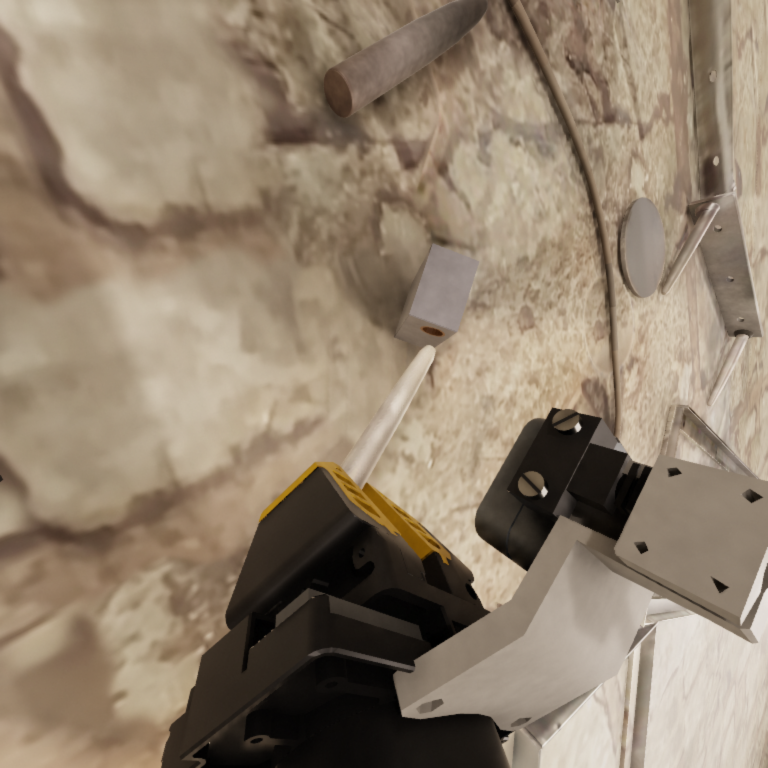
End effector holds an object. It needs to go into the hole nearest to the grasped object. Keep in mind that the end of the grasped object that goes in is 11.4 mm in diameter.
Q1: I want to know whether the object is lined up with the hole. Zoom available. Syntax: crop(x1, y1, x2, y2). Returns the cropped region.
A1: crop(360, 300, 490, 430)
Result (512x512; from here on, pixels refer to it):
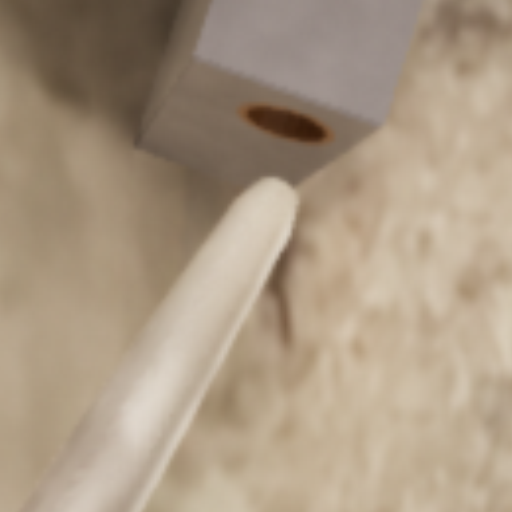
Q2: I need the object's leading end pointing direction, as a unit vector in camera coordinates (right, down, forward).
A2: [0.53, -0.82, 0.23]
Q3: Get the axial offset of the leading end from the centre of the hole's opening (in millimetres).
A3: 10
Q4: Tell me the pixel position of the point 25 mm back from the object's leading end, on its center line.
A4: (192, 328)
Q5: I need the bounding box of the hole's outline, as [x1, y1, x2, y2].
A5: [245, 107, 325, 140]
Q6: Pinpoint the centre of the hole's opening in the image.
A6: (285, 124)
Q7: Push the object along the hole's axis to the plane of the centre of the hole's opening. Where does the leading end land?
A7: (301, 122)
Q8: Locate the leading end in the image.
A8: (281, 187)
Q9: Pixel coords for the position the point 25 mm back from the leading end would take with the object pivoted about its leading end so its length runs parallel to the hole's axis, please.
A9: (228, 350)
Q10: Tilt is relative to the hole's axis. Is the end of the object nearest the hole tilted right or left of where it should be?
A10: right
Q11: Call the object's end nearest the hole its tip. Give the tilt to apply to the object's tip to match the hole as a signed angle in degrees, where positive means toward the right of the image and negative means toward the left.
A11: -13°
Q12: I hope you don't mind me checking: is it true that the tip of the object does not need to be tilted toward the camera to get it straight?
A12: No
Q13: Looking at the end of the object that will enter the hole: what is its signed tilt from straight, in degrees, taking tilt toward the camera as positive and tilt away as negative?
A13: -9°
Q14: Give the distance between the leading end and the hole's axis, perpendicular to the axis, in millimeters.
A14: 4
